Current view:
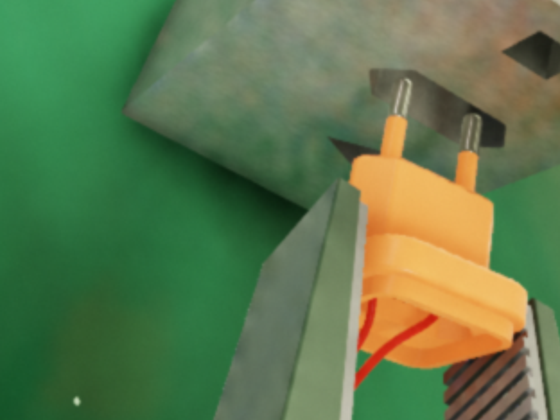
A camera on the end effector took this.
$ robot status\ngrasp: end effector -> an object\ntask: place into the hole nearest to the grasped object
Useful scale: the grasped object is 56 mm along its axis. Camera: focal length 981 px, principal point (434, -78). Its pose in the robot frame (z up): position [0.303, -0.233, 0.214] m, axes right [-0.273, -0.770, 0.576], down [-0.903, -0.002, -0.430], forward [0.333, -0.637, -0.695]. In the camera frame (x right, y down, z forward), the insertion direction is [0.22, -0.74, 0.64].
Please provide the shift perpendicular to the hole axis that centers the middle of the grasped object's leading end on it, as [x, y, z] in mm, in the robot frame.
[-2.0, -2.9, -5.6]
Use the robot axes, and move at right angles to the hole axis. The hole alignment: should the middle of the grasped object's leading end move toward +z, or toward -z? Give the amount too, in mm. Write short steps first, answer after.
Move to the right ≈ 0.4 mm, along [-0.50, -0.71, 0.49]
Move away from the viewer ≈ 6.6 mm, along [-0.28, -0.40, -0.87]
z: 0.4 × 0.49 + 6.6 × -0.87 = -5.5 mm
Answer: -z, 5.5 mm
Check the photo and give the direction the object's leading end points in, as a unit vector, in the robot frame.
[0.86, -0.51, -0.05]
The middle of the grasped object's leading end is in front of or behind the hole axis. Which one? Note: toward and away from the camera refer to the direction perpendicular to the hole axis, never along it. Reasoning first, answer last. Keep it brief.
Leading end at (439, 98), hole at (438, 109)
Gap along the axis ≈ 1.3 mm
Pushed straight in, it lands at (440, 93)
Its miss has a component of 16.3 px toward the viewer
Scale that way ≈ 2.49 px/mm
Offset = 16.3 / 2.49 = 6.5 mm
Answer: in front
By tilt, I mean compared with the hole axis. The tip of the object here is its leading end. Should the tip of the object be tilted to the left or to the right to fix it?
The tip should be tilted to the right.
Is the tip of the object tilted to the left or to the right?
The tip is tilted to the left.
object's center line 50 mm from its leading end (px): (400, 358)
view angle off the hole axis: 61 degrees
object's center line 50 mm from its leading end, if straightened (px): (373, 352)
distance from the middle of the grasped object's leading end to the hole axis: 6.6 mm
